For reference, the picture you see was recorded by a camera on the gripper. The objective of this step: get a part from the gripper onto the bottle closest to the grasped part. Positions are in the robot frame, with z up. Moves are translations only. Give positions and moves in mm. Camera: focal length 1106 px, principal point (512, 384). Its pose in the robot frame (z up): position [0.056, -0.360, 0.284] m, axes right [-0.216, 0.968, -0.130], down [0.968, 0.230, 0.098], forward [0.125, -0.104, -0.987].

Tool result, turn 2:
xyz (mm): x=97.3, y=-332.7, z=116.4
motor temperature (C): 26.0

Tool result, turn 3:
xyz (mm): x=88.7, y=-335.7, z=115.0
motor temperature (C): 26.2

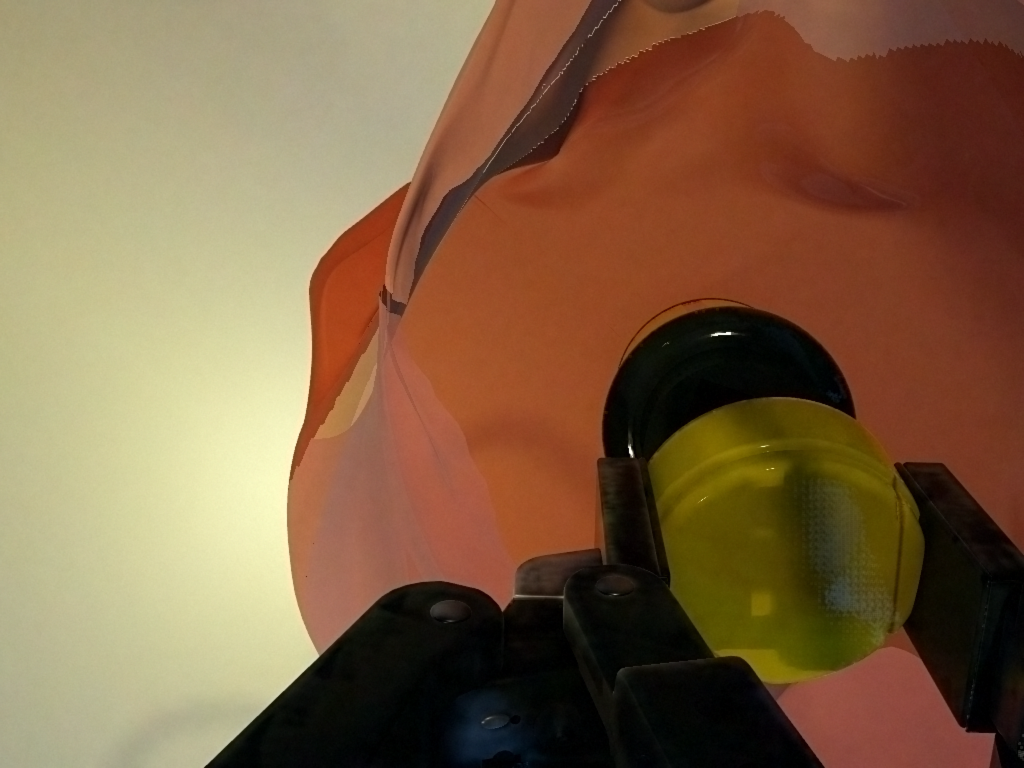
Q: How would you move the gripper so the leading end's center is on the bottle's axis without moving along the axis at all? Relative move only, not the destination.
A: x=-3.9, y=-3.0, z=0.0
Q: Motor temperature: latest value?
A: 26.2 C
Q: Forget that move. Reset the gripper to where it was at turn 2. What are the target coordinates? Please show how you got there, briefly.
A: Now at x=88.7, y=-335.7, z=115.0
Move by x=8.6, y=3.0, z=1.4
x: 88.7 + 8.6 = 97.3
y: -335.7 + 3.0 = -332.7
z: 115.0 + 1.4 = 116.4
Answer: x=97.3, y=-332.7, z=116.4
